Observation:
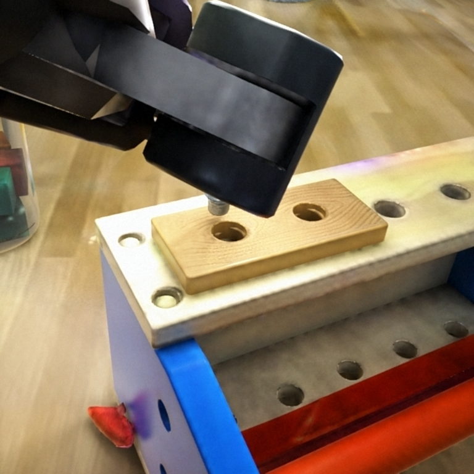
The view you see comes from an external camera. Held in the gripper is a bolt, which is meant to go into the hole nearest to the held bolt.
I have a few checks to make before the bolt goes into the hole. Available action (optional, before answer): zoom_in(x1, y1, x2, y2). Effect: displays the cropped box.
zoom_in(160, 180, 260, 280)
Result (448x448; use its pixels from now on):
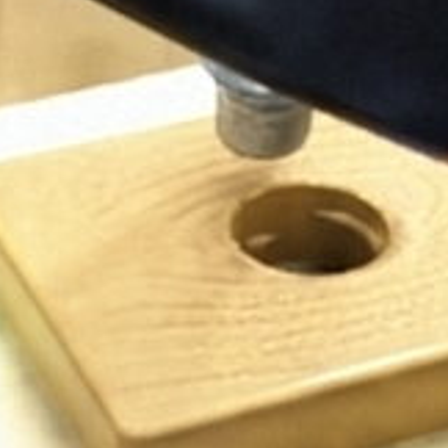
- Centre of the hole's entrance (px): (310, 227)
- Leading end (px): (263, 133)
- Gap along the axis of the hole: 4.7 mm
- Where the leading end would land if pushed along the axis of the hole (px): (260, 178)
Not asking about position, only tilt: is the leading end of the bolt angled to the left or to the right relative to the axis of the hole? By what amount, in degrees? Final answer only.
0°
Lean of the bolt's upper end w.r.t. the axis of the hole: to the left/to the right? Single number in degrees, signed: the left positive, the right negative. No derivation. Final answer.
0
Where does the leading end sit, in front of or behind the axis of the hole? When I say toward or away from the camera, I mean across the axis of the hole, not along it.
Behind
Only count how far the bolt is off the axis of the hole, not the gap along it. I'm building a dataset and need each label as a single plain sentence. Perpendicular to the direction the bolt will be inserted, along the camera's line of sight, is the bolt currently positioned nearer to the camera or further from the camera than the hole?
It is positioned further from the camera.
